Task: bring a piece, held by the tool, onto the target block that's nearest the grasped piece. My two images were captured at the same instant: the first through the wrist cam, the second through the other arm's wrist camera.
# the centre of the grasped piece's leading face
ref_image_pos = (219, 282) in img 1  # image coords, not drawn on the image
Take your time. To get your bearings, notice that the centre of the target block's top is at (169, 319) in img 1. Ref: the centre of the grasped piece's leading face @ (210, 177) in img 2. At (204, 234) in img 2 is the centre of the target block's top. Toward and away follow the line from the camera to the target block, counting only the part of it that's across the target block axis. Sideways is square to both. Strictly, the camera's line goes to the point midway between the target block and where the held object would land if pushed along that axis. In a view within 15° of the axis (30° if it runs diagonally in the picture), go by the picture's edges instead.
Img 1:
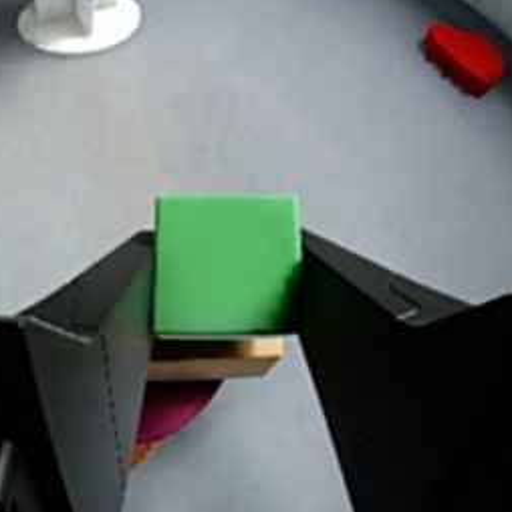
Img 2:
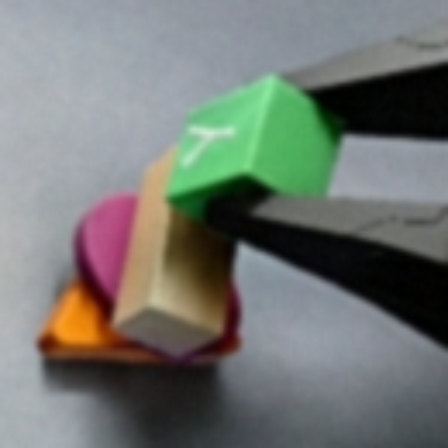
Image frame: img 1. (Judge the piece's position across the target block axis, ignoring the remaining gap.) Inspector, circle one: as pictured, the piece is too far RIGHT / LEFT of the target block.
Right
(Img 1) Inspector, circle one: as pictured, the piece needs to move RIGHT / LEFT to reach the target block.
Left
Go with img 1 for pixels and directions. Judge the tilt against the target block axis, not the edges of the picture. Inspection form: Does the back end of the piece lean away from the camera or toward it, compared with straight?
The back end leans 18° toward the camera.
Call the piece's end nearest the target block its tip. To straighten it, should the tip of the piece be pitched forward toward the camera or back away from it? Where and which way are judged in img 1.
The tip should be pitched forward toward the camera.
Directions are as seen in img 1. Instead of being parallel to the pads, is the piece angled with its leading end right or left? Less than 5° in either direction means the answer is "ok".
ok
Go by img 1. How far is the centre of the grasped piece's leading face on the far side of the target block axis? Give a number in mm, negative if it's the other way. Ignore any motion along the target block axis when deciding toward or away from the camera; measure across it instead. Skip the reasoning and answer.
+9.1
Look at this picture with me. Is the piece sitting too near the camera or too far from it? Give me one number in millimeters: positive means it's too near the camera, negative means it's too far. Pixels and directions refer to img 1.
-9.1 mm
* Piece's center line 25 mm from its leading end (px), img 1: (227, 264)
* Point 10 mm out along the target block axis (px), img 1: (171, 304)
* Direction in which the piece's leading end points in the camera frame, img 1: [0.02, 0.36, 0.93]
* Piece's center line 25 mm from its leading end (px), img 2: (294, 149)
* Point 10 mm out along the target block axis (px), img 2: (226, 219)
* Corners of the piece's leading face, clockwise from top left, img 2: (188, 110), (258, 153), (232, 243), (160, 201)
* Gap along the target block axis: 9.0 mm
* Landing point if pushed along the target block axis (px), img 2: (190, 192)
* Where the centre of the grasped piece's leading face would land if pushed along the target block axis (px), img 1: (214, 297)
